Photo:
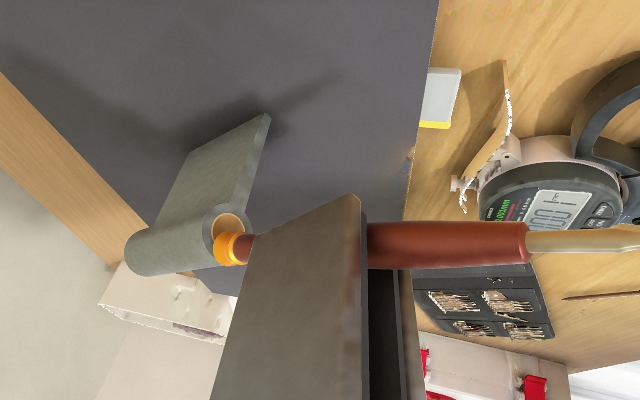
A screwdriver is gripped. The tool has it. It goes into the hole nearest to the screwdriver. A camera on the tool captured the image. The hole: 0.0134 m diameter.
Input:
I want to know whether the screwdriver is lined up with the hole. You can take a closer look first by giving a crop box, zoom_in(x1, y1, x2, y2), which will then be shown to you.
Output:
zoom_in(140, 190, 280, 330)
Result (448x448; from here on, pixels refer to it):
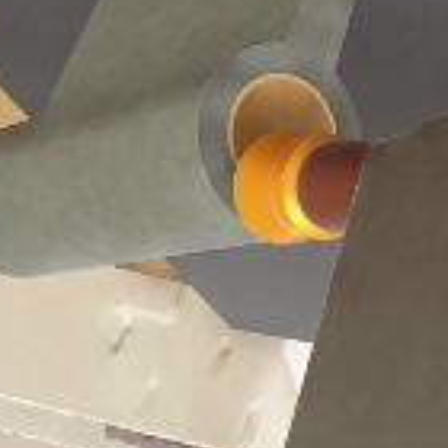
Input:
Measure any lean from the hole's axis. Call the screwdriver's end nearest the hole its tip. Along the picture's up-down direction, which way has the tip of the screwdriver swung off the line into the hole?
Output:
Upward
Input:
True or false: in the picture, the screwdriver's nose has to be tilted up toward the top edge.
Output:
False
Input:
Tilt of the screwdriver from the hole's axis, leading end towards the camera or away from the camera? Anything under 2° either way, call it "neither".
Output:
Away
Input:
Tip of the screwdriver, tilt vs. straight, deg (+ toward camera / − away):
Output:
-6°
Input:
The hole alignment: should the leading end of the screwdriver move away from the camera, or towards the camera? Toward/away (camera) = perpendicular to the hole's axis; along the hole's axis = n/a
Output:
Away
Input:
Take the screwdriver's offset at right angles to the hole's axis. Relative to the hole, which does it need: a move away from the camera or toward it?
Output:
away
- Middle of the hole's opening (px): [284, 137]
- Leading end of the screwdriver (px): [281, 187]
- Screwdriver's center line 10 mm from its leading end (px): [334, 186]
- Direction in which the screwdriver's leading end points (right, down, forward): [-0.70, 0.10, 0.70]
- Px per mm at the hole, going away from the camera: 7.4
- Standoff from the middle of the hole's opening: 6 mm
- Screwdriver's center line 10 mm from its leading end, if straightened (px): [341, 175]
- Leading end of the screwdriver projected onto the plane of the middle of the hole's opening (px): [245, 194]
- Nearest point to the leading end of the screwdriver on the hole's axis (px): [320, 128]
